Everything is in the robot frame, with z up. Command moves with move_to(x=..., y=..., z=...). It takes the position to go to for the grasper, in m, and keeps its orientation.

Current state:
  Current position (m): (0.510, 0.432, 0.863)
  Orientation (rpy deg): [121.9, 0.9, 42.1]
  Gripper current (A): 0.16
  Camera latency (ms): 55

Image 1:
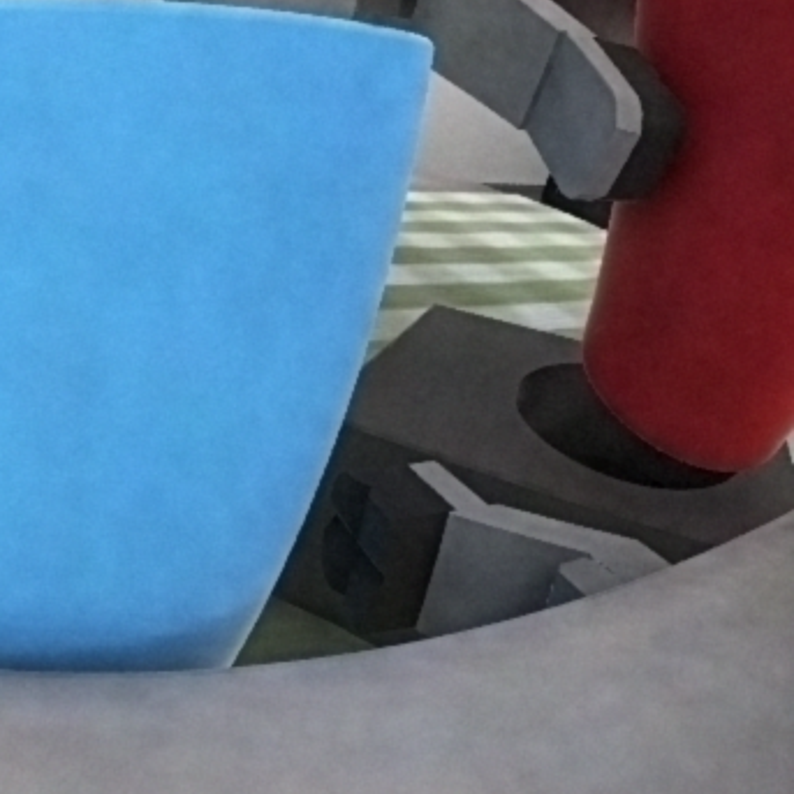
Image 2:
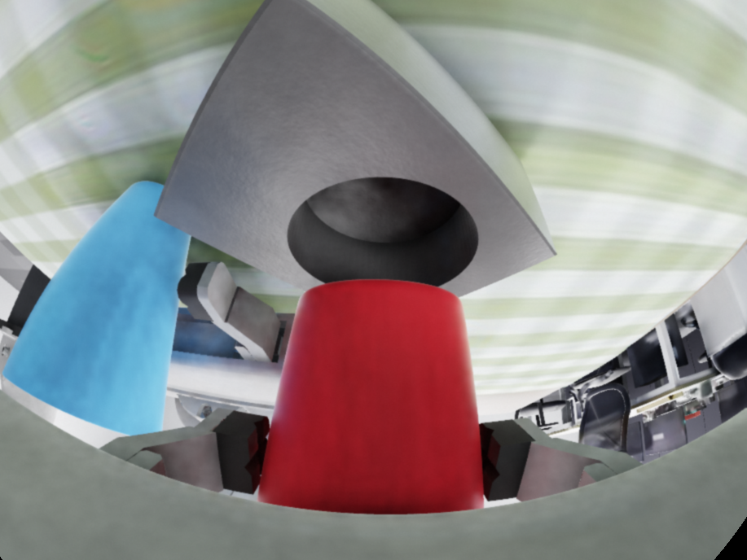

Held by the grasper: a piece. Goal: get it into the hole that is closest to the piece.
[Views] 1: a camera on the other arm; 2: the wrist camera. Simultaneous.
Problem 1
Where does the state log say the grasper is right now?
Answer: (0.510, 0.432, 0.863)

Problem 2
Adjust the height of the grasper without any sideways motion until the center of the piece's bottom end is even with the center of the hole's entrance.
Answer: move_to(x=0.510, y=0.432, z=0.852)
